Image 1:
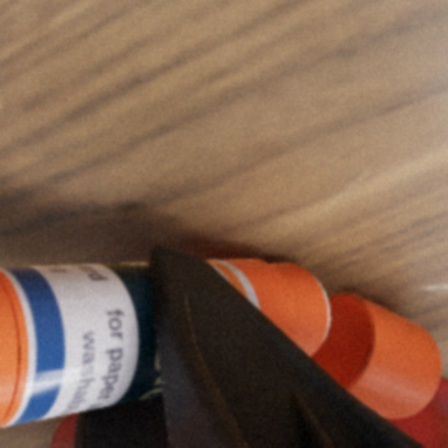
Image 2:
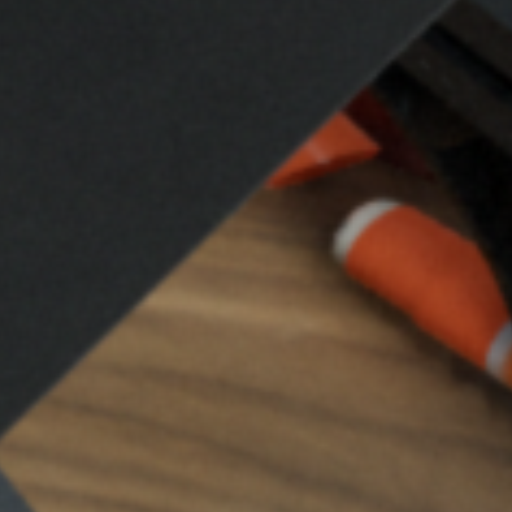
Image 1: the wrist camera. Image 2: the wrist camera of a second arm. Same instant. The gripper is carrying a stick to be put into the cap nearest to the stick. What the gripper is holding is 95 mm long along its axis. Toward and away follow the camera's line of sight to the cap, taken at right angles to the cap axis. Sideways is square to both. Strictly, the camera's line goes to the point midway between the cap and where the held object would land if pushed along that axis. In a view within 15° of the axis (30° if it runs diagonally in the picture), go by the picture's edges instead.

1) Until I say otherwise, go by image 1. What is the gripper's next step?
Tilt the stick's back end 19° up in the image and 13° away from the camera, pivoting on its leading end. Move the stick 0.0038 m down in the image and 0.0025 m toward the camera. Then push it straight in.
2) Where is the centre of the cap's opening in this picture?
[333, 342]
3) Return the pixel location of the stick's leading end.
[297, 310]
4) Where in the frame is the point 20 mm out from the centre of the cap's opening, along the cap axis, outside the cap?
[275, 318]
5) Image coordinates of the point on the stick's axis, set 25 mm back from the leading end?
[224, 319]
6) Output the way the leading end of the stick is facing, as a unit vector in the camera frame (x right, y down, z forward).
[0.75, 0.05, 0.66]
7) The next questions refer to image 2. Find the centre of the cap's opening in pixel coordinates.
[322, 168]
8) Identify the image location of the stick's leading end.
[361, 229]
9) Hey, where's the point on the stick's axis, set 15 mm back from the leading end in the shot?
[449, 284]
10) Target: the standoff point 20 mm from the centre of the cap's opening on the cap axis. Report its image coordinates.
[414, 257]
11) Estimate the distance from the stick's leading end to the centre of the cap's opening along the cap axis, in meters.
0.0124
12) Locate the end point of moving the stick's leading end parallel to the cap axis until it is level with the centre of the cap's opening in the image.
[305, 175]
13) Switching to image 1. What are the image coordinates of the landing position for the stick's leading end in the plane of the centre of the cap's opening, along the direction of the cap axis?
[332, 325]
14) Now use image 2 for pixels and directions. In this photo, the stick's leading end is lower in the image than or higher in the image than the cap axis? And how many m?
0.0040 m lower
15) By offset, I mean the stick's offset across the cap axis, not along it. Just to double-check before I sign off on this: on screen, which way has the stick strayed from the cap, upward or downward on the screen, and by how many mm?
Downward, 4.0 mm
